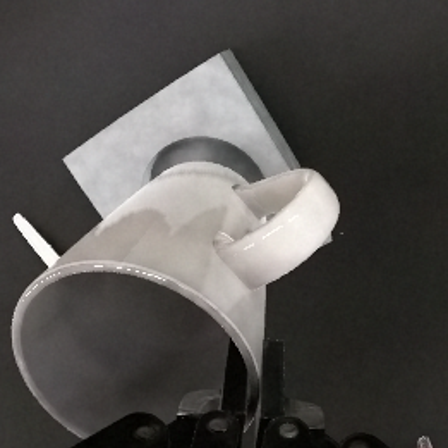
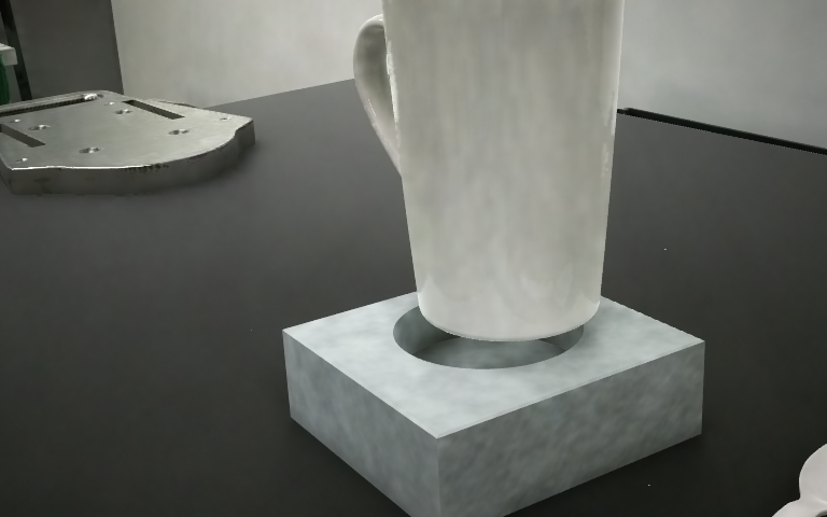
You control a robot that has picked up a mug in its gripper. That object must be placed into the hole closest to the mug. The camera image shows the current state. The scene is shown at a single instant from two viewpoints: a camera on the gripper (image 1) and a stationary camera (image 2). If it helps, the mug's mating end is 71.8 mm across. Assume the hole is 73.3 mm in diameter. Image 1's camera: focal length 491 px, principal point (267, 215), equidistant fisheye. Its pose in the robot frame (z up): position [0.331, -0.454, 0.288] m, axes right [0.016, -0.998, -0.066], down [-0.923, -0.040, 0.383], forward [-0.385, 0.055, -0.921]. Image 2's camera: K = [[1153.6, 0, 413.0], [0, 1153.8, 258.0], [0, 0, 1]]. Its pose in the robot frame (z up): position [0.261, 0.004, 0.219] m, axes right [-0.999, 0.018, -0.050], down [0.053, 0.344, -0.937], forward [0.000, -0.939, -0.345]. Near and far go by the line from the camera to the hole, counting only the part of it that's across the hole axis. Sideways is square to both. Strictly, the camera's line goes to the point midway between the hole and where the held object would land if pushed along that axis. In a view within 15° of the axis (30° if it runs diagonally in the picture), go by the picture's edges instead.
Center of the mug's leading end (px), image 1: (203, 221)
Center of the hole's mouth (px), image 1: (203, 201)
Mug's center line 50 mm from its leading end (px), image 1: (181, 265)
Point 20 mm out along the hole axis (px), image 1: (196, 215)
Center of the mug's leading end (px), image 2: (508, 304)
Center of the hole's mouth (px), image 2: (487, 327)
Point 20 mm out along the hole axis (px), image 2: (486, 279)
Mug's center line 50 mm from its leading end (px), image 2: (505, 180)
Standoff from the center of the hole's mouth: 8.5 mm
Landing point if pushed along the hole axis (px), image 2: (509, 325)
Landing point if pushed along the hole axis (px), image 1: (206, 215)

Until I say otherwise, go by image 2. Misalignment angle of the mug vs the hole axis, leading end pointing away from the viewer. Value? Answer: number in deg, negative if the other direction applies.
1
